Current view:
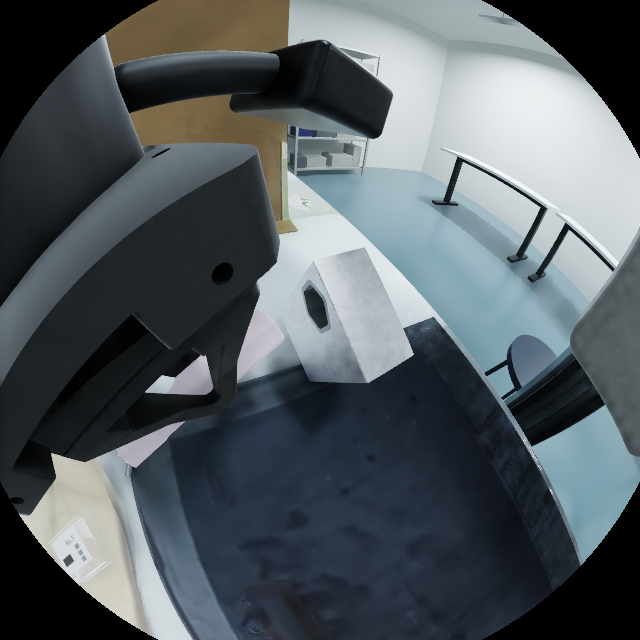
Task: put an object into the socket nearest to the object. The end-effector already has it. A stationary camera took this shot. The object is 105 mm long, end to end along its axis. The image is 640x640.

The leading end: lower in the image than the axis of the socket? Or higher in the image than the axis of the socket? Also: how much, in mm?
lower, 0.4 mm
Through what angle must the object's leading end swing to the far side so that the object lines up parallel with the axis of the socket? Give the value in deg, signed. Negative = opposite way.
-3
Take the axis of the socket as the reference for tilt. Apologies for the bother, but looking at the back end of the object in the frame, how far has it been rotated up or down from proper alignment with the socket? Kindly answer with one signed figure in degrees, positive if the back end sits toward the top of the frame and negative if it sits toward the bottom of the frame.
-18°
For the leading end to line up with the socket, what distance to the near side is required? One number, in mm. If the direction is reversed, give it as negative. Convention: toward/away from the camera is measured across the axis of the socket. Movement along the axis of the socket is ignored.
-0.6
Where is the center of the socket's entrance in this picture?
[315, 307]
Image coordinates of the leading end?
[271, 324]
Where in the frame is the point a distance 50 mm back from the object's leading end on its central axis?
[196, 389]
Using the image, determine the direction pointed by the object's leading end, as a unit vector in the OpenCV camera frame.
[0.69, -0.61, 0.39]
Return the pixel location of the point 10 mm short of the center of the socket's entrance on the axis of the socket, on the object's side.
[299, 313]
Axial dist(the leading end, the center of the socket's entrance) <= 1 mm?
no
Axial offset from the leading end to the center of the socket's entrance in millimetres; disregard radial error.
26.4 mm
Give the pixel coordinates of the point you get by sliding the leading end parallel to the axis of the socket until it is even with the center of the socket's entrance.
[315, 307]
